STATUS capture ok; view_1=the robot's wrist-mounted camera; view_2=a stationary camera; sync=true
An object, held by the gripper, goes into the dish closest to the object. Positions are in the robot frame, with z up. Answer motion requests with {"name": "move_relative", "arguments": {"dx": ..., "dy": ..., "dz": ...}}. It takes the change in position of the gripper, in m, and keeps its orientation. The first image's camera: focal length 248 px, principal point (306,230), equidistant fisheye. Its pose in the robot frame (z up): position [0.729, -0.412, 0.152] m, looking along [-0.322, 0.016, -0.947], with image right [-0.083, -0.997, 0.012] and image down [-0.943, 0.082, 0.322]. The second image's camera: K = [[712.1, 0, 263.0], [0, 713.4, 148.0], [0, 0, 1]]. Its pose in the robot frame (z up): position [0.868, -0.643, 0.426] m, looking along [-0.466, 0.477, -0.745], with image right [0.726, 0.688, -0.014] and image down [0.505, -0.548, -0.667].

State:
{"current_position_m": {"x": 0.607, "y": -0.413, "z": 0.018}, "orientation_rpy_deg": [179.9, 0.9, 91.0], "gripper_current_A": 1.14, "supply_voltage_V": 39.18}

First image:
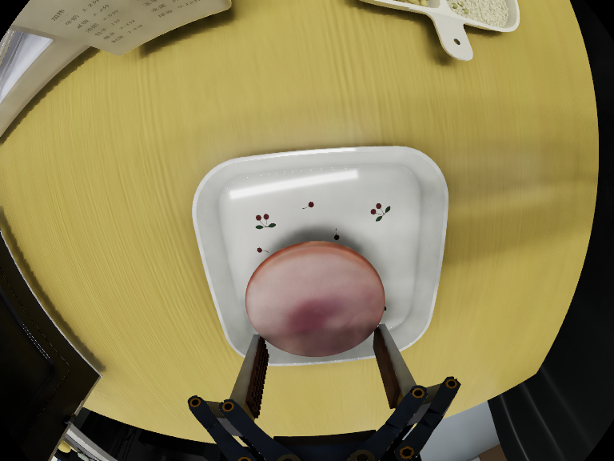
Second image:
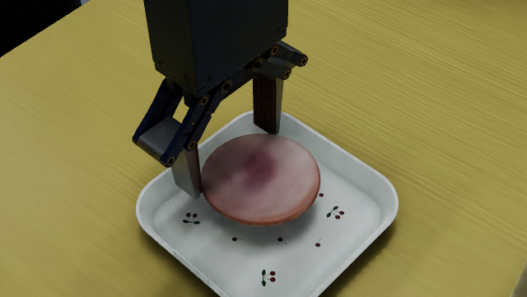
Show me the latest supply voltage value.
39.18 V
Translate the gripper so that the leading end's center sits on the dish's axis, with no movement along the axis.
{"name": "move_relative", "arguments": {"dx": 0.015, "dy": -0.009, "dz": 0.000}}
